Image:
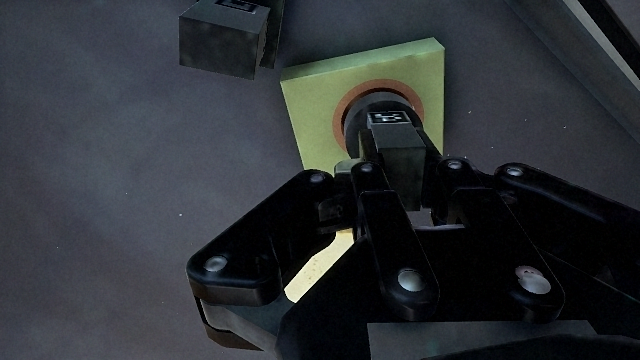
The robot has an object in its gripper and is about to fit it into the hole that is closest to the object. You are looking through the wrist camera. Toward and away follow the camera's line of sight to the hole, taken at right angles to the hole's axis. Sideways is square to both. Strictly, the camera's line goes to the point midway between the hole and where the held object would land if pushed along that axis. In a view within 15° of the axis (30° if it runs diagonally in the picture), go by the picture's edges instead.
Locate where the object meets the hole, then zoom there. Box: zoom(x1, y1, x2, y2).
zoom(230, 0, 470, 240)
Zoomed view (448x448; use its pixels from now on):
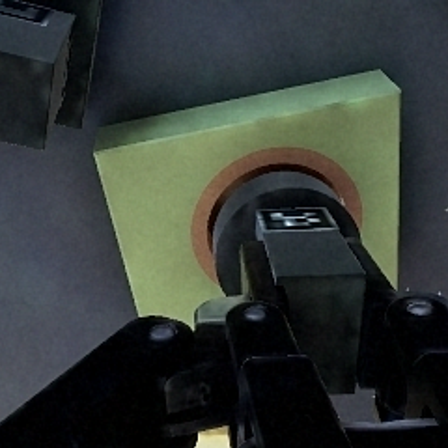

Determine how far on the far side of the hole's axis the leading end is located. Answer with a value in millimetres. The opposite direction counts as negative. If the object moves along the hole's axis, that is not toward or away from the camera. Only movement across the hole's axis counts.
-0.3

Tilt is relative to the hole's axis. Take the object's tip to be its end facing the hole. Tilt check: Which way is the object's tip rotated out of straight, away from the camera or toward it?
The tip is rotated 10° away from the camera.

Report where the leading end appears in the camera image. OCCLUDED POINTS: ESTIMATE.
(280, 238)

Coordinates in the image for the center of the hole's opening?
(276, 229)

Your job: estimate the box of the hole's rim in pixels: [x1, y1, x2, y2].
[206, 163, 346, 288]

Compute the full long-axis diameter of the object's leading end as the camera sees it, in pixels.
138 px

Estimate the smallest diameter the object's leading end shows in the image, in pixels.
126 px

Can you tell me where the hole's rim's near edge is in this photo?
(256, 168)

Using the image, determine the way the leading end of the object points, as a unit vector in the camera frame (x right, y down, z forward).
[0.03, -0.46, 0.89]

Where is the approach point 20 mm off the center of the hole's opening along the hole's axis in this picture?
(286, 261)

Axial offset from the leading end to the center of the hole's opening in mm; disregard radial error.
6.4 mm

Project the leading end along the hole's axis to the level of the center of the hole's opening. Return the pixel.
(277, 228)

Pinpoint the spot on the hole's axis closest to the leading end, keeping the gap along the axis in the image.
(279, 239)
